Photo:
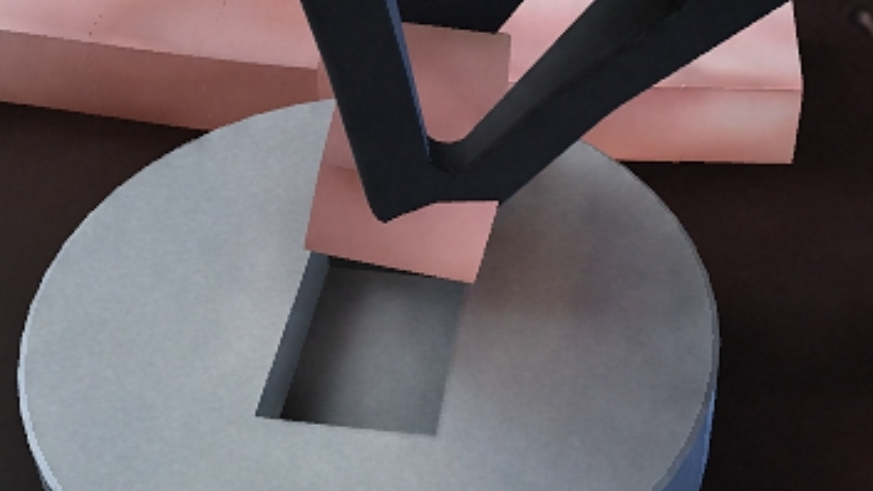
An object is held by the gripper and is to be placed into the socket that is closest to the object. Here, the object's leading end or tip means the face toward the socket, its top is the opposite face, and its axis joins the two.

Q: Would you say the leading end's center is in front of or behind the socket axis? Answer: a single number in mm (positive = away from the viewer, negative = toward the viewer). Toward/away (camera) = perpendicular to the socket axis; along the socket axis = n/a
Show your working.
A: Leading end at (402, 184), socket at (373, 319)
Gap along the axis ≈ 7.6 mm
Pushed straight in, it lands at (404, 219)
Its miss has a component of 97.4 px away from the viewer
Scale that way ≈ 4.82 px/mm
Offset = 97.4 / 4.82 = 20.2 mm
Answer: +20.2
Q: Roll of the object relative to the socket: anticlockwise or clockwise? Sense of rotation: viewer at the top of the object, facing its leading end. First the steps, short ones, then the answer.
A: Across its leading end, its midline runs from (321, 167) to (481, 200)
Matched to the socket, that would run from (323, 163) to (480, 204)
So it's rolled about 4° anticlockwise
Answer: Anticlockwise
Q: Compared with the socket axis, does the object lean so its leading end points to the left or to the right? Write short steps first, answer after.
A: Leading end at (402, 184)
10 mm back along its center line: (414, 136)
If it were straight, that would be at (398, 135)
The difference has a component of 15.2 px to the right
At about 6.78 px/mm, that's 15.2 / 6.78 = 2.2 mm
Its top leans asin(2.2 / 10) = 13° that way, so its leading end points to the left
Answer: Left
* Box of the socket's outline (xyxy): [254, 216, 479, 436]
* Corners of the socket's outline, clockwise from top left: (317, 216), (479, 231), (435, 436), (254, 417)
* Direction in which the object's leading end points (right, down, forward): [-0.24, 0.70, 0.68]
